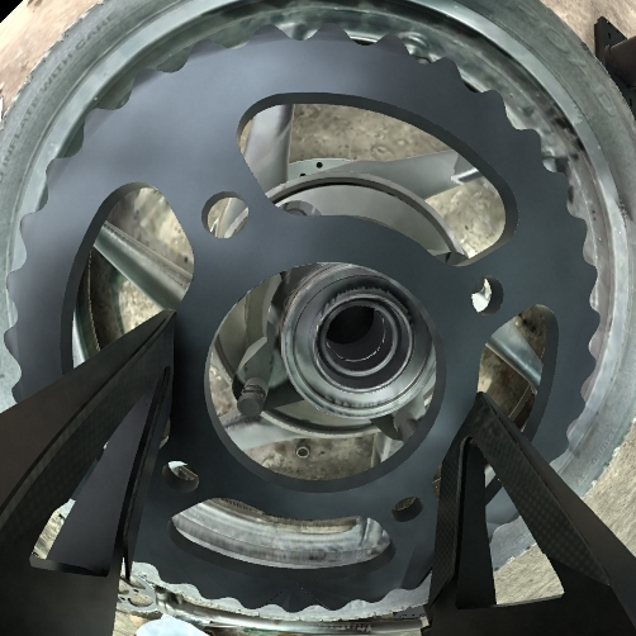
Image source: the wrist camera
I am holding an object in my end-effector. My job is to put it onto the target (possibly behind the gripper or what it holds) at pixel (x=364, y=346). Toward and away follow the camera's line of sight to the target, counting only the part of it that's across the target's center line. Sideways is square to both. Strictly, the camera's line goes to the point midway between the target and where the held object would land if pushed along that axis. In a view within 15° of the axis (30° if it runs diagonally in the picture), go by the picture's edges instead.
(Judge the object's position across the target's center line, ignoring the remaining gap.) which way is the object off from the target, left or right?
left

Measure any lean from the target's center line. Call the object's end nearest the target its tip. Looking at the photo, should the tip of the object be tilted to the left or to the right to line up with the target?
To the right.
